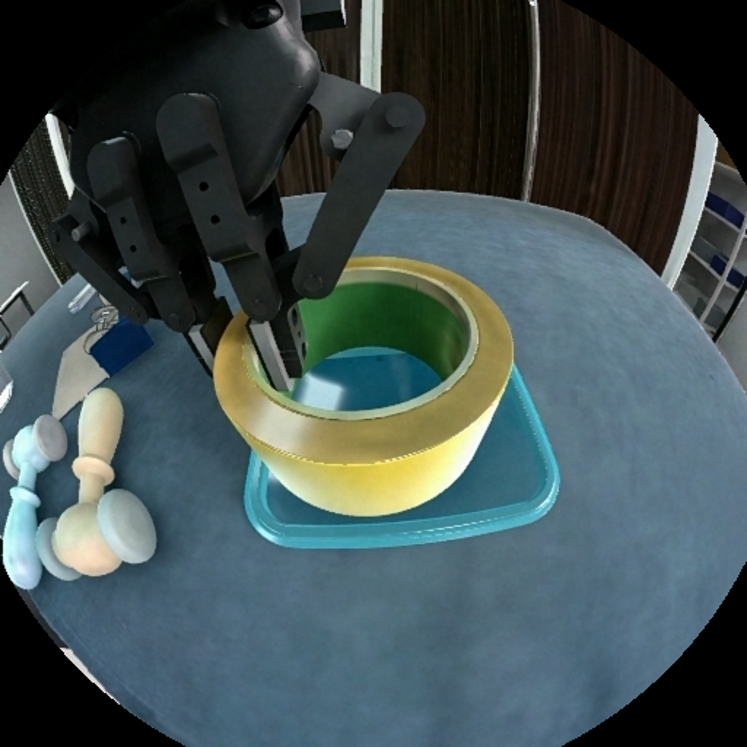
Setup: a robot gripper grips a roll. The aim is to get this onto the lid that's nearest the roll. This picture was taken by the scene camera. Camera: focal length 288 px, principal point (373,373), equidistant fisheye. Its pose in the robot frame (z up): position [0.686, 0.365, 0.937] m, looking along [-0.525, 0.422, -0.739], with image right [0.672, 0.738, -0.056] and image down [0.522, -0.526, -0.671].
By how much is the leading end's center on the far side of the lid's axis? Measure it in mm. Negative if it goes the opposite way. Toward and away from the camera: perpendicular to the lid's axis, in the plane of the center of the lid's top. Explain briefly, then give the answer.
Leading end at (367,402), lid at (400,416)
Gap along the axis ≈ 5.3 mm
Pushed straight on, it lands at (368,409)
Its miss has a component of 8.8 px away from the camera
Scale that way ≈ 1.74 px/mm
Offset = 8.8 / 1.74 = 5.1 mm
So: 5.1
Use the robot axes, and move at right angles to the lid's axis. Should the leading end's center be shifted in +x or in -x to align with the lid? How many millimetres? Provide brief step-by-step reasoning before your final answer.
Move right ≈ 14.7 mm, along [0.66, 0.75, 0.00]
Move away from the camera ≈ -5.1 mm, along [-0.75, 0.66, 0.00]
x: 14.7 × 0.66 + -5.1 × -0.75 = 13.5 mm
So: +x, 13.5 mm
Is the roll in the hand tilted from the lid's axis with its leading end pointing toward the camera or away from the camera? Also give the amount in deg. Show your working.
If it were straight, the roll would be seen about 37° from end-on
It's seen about 37° from end-on
Its top leans 37 - 37 = 0°
So: 0 degrees
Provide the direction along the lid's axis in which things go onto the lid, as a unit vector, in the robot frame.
[0.00, 0.00, -1.00]
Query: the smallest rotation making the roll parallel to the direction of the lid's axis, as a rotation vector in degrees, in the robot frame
[0, 0, 0]
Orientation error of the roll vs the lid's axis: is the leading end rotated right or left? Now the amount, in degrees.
0 degrees
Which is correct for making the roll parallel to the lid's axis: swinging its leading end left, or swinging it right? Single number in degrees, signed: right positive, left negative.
0
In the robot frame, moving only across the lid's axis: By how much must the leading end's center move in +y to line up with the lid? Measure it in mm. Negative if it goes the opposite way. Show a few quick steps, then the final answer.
Move right ≈ 14.7 mm, along [0.66, 0.75, 0.00]
Move away from the camera ≈ -5.1 mm, along [-0.75, 0.66, 0.00]
y: 14.7 × 0.75 + -5.1 × 0.66 = 7.7 mm
So: 7.7
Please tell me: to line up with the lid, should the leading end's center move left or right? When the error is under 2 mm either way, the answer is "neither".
Right
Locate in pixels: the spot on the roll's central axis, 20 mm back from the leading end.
(364,373)
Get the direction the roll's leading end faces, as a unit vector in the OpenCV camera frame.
[0.06, 0.68, 0.73]
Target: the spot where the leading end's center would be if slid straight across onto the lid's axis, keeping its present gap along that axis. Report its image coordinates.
(400,409)
